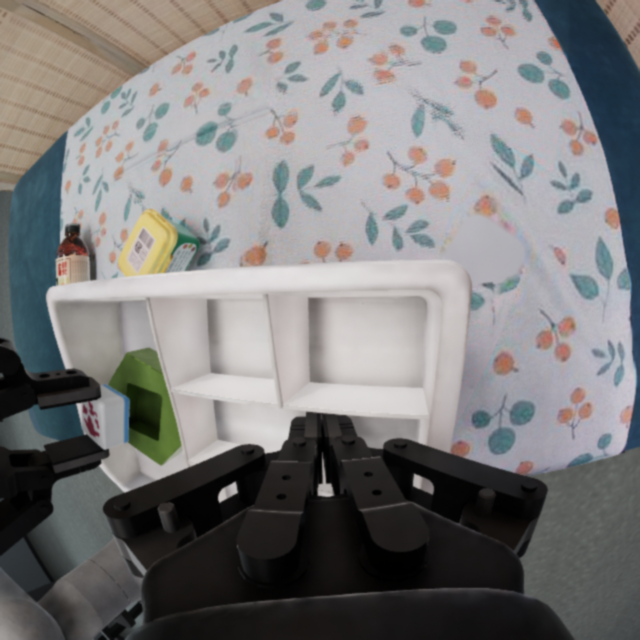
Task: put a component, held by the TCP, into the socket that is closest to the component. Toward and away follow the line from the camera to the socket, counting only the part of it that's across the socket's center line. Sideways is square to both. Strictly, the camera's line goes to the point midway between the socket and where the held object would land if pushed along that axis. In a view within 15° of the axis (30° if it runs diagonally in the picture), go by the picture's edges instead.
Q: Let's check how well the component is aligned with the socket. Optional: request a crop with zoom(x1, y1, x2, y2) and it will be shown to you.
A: zoom(60, 340, 180, 460)
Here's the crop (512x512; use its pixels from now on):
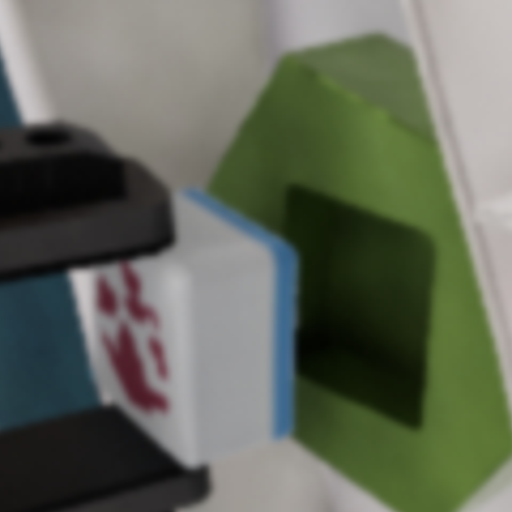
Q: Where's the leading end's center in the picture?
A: (244, 307)
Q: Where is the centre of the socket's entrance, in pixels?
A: (348, 305)
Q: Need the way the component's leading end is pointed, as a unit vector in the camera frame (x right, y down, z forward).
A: [0.43, -0.04, 0.90]
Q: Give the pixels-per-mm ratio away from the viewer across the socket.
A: 4.0
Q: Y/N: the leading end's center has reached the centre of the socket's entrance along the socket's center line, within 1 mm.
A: no
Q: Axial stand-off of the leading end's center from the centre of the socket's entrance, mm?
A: 12.0 mm
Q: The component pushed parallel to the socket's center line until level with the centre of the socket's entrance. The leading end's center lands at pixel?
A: (303, 283)
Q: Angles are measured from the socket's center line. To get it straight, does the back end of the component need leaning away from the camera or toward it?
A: Toward the camera
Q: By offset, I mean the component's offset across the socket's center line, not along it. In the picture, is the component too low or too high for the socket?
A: It's too high in the picture.
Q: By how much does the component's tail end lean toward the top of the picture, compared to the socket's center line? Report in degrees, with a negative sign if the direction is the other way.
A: 6
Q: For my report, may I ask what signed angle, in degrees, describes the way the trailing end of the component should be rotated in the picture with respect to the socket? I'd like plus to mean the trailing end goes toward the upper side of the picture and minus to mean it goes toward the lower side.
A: -6°
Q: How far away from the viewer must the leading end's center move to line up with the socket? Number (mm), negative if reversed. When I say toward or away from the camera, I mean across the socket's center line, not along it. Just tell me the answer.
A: -8.5
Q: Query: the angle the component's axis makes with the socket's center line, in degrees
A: 9
